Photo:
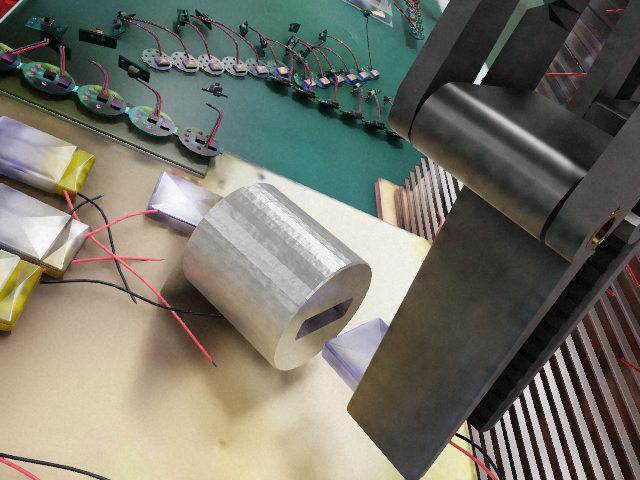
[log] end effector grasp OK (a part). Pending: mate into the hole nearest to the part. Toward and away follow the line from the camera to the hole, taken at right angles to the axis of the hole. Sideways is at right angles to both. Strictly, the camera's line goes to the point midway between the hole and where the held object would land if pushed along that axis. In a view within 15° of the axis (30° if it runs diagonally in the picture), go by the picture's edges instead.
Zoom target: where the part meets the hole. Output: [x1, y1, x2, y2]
[310, 170, 620, 480]
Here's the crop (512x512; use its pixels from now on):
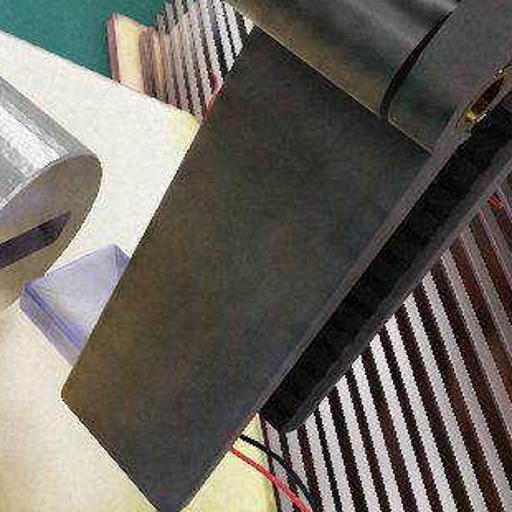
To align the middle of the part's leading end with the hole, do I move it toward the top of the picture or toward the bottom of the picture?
down
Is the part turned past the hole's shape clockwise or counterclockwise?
counterclockwise
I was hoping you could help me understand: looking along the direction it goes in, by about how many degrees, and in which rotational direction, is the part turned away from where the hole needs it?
9° counterclockwise
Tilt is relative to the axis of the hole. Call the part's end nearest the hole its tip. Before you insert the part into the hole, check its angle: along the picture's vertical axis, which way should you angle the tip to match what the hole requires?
Down
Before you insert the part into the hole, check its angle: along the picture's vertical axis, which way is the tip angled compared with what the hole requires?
Up
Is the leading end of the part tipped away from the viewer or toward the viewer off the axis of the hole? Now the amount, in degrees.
away, 6°
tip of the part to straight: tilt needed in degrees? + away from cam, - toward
-6°
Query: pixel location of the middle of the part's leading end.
x=66, y=271
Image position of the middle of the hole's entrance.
x=25, y=244
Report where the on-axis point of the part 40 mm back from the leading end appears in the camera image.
x=255, y=472
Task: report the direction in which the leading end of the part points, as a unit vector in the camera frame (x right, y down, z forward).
[-0.61, -0.60, 0.51]
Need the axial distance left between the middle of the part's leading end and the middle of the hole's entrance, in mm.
8.2 mm
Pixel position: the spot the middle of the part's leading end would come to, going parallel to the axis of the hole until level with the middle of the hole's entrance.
x=29, y=237
